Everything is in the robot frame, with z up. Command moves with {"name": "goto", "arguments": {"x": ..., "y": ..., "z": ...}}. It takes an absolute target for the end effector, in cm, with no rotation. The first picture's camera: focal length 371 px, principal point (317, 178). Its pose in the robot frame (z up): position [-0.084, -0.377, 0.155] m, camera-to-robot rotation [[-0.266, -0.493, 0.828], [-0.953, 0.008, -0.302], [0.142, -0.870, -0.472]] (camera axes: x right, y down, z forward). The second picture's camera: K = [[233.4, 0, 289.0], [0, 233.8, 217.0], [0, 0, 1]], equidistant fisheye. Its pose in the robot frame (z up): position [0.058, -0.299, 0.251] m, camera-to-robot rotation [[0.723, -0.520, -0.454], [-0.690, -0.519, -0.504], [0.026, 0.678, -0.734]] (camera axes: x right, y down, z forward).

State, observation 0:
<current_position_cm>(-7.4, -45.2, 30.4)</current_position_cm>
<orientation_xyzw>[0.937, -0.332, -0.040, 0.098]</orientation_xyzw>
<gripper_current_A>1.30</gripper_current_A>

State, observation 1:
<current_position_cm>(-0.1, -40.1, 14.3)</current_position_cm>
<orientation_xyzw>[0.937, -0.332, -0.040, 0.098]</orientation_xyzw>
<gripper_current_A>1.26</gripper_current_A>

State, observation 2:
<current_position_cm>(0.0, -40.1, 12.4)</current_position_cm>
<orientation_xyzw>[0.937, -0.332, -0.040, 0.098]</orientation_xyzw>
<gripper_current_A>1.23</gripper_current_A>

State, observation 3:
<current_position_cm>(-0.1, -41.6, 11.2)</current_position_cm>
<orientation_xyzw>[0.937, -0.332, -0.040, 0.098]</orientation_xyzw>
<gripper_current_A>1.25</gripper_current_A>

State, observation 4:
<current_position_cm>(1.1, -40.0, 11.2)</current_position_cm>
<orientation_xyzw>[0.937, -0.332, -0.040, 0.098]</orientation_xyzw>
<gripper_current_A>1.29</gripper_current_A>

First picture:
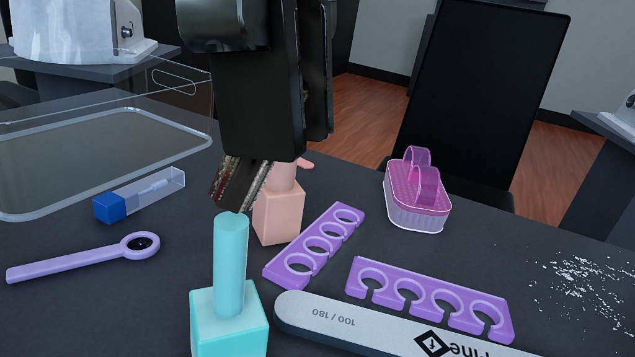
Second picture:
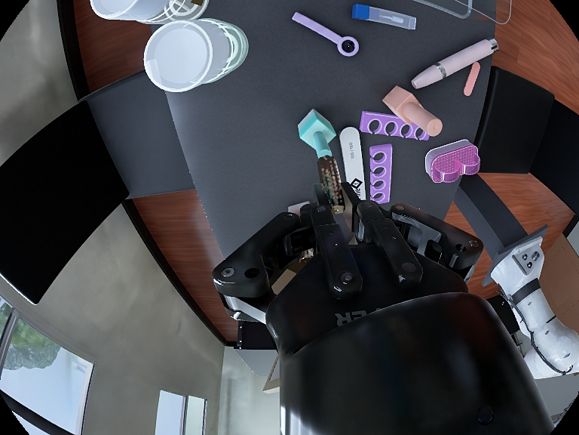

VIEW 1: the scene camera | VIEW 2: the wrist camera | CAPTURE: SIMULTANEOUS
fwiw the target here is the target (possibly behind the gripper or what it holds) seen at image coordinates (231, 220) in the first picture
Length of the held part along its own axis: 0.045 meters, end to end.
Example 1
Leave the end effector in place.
{"name": "goto", "arguments": {"x": 1.1, "y": -40.0, "z": 11.2}}

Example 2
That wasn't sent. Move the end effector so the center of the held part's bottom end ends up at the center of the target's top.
{"name": "goto", "arguments": {"x": 1.1, "y": -40.0, "z": 10.2}}

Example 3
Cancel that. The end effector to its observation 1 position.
{"name": "goto", "arguments": {"x": -0.1, "y": -40.1, "z": 14.3}}
